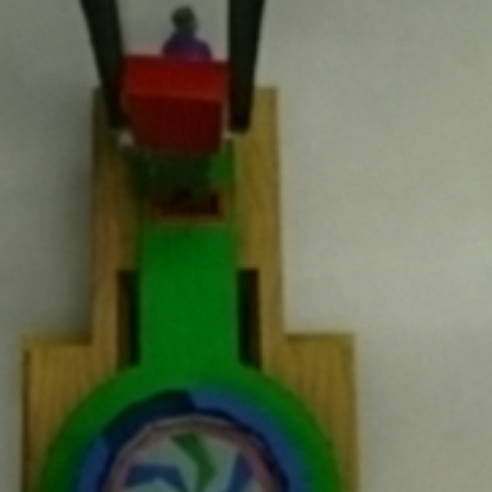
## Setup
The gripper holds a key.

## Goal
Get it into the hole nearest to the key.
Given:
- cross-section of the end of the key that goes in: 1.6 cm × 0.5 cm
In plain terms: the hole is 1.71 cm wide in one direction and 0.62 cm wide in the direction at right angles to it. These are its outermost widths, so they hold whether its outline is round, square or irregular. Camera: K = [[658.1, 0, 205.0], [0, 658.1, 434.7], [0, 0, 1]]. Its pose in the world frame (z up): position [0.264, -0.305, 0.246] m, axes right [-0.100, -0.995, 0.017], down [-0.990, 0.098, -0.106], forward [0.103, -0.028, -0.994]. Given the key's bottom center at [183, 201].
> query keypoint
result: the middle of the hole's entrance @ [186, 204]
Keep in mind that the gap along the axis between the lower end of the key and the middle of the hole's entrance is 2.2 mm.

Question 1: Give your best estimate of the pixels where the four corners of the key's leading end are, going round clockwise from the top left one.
[159, 193], [209, 197], [208, 208], [158, 204]
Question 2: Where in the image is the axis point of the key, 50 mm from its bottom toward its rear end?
[175, 82]
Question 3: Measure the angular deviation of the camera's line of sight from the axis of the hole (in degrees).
25°
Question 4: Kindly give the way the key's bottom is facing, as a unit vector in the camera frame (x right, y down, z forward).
[0.00, 0.15, 0.99]
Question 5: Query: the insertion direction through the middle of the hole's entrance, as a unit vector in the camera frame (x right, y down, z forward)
[-0.02, 0.11, 0.99]
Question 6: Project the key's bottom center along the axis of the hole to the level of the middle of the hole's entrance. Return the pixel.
[183, 204]
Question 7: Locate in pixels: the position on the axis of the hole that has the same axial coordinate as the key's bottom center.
[186, 201]
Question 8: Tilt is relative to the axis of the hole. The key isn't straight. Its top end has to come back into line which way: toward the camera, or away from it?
toward
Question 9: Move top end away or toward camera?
toward
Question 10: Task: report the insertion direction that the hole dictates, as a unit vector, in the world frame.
[0.00, 0.00, -1.00]
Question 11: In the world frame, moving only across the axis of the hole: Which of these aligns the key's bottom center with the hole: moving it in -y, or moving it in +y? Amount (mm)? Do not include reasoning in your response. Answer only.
-y, 0.9 mm
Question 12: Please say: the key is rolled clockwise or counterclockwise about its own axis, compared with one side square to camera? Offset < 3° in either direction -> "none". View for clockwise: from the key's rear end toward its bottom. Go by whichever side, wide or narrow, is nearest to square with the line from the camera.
Clockwise
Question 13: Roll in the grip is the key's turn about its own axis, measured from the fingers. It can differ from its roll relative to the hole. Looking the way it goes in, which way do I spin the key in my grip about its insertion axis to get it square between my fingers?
Counterclockwise
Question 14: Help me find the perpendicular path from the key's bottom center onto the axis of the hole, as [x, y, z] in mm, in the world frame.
[-0.1, -0.9, 0.0]
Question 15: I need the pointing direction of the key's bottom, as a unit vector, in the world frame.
[-0.04, -0.02, -1.00]
